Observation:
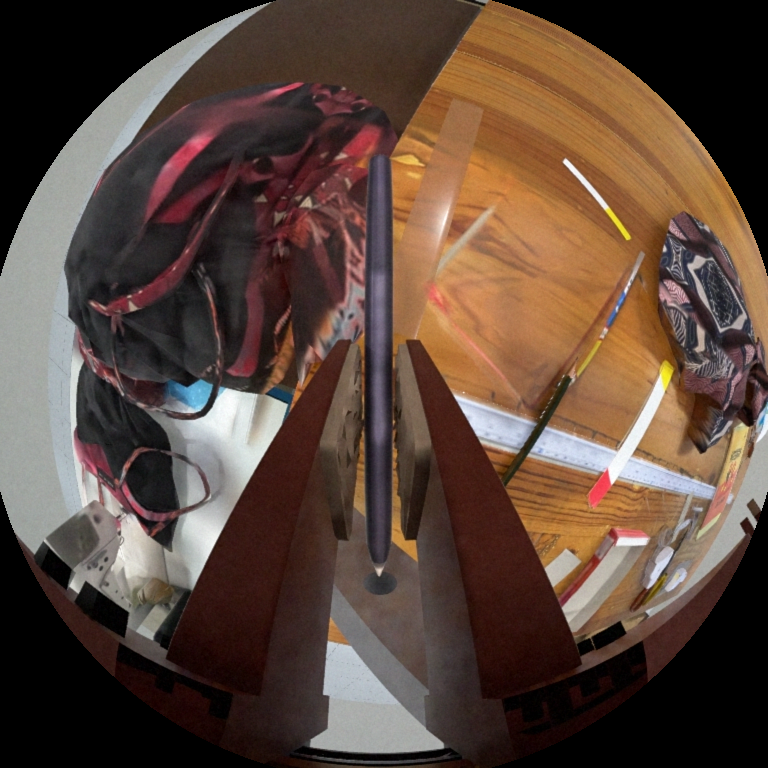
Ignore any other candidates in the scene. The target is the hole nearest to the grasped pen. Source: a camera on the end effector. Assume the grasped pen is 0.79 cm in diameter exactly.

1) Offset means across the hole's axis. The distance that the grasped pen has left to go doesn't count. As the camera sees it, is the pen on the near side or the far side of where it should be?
the near side
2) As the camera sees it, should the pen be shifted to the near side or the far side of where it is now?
the far side
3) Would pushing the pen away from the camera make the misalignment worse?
No
